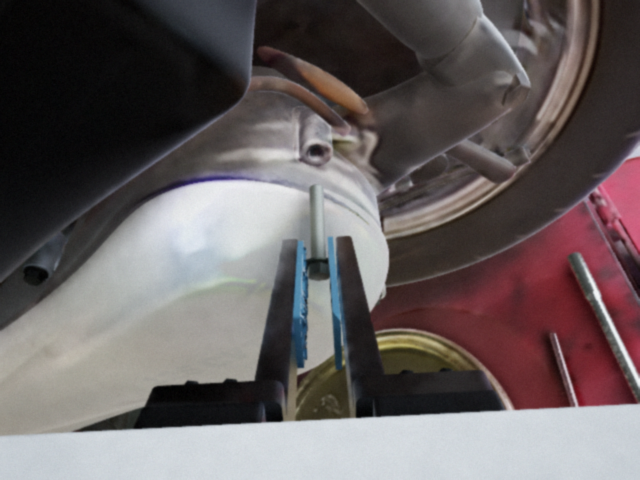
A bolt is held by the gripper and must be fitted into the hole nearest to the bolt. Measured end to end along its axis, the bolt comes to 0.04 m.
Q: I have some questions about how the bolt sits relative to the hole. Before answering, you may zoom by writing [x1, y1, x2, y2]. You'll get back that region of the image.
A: [240, 120, 390, 270]
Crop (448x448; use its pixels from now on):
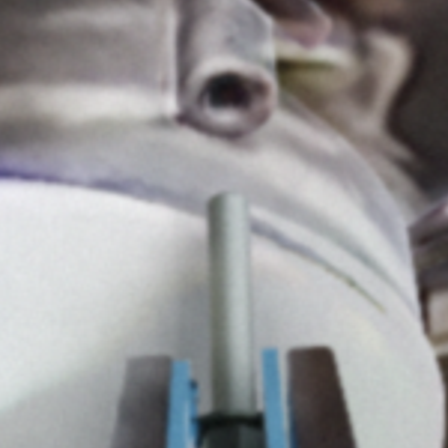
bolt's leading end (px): (228, 200)
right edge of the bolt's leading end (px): (249, 200)
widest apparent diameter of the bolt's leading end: 43 px
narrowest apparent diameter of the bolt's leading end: 22 px
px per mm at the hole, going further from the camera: 5.4
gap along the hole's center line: 18 mm
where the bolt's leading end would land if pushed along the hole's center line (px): (225, 118)
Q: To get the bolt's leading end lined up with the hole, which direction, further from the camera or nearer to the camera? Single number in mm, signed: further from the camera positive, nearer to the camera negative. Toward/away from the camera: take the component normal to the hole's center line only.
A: -3
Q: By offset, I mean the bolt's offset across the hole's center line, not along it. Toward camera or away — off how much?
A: 3 mm away from the camera.
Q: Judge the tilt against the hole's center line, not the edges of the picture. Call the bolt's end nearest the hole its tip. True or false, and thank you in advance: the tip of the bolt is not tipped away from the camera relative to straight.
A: True
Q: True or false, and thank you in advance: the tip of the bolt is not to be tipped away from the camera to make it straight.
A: False
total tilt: 17°
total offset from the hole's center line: 3 mm
